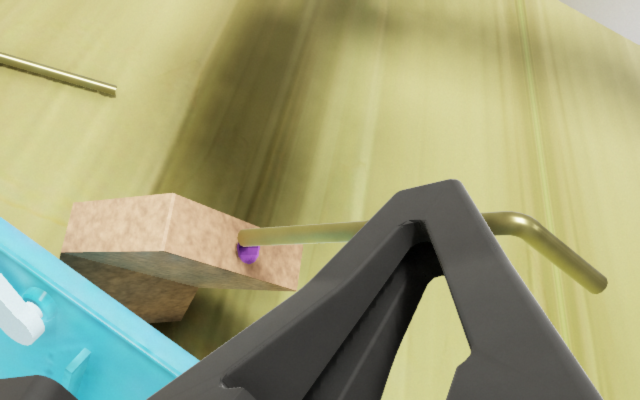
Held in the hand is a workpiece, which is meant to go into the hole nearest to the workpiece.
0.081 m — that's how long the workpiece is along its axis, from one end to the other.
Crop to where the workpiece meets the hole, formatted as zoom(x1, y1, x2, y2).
zoom(170, 130, 370, 330)
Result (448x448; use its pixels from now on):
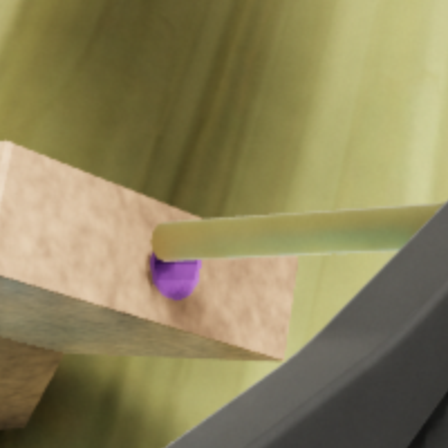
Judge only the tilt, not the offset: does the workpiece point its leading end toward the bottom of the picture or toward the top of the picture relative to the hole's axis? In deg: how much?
1 degree down
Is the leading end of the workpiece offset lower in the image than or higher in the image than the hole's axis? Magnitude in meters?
0.0027 m higher
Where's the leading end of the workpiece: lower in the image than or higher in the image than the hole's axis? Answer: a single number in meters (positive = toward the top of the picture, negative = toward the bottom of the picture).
0.0027
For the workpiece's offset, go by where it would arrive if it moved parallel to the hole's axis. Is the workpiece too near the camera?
Yes
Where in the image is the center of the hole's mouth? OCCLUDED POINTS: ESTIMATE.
(176, 264)
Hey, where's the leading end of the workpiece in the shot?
(164, 241)
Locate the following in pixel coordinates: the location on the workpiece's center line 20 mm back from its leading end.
(302, 234)
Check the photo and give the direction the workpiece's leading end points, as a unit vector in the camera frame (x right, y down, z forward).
[-0.80, 0.07, 0.59]
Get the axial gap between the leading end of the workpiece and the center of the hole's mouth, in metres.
0.0036
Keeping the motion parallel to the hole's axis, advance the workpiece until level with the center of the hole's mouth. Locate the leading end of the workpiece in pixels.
(141, 242)
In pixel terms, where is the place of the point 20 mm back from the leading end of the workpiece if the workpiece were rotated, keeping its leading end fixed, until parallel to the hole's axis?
(303, 237)
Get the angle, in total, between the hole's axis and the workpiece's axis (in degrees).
1
